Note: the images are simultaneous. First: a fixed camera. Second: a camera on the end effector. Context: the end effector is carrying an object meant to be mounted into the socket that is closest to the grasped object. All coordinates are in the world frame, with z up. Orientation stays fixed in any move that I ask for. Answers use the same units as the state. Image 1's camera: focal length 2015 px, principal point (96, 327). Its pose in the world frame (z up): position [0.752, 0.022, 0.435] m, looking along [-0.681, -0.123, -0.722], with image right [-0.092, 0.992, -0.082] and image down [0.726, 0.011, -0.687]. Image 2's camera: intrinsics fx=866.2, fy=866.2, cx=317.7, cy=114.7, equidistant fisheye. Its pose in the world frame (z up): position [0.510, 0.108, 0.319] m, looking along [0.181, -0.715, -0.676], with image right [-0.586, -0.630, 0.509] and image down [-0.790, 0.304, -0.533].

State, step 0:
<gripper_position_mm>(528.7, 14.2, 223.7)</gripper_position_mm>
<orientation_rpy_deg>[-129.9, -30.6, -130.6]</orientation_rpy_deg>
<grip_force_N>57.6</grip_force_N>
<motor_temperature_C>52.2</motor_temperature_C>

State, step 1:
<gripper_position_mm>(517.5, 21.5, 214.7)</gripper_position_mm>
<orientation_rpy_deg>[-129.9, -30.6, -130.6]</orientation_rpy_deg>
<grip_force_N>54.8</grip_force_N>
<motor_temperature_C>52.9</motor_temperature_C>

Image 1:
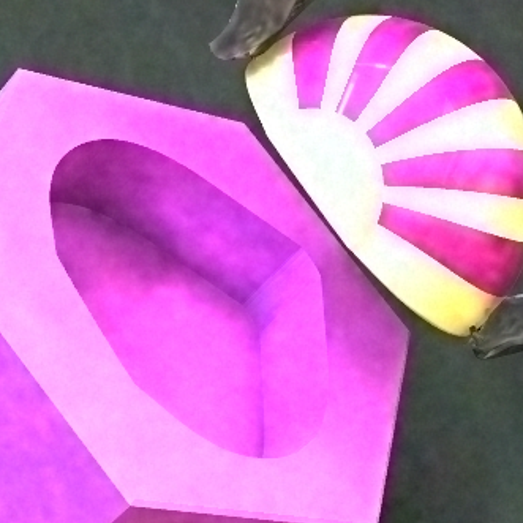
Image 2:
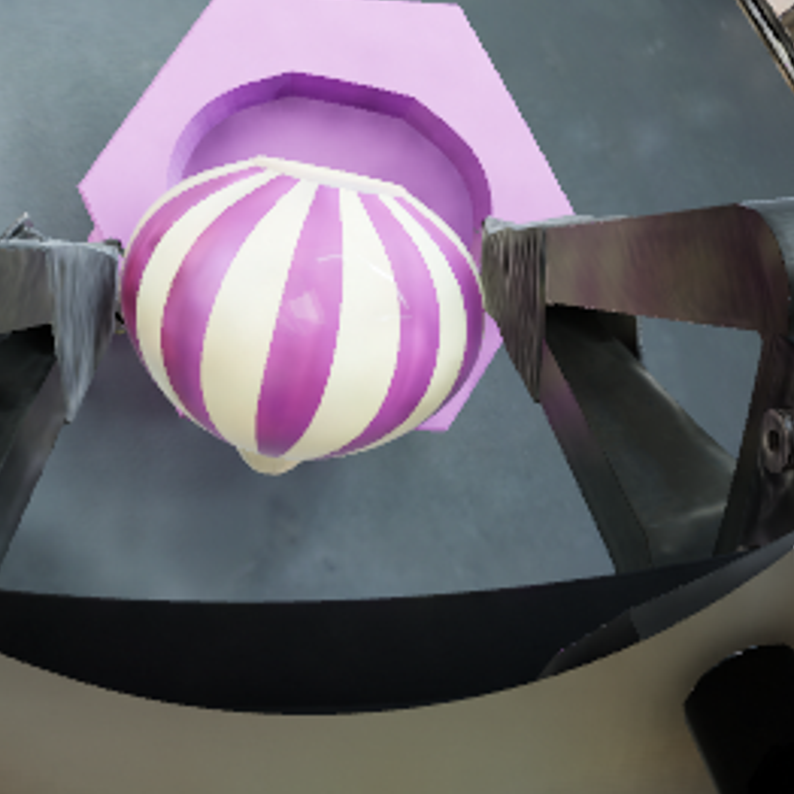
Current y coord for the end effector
21.5

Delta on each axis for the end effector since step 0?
(-11.2, 7.3, -9.0)
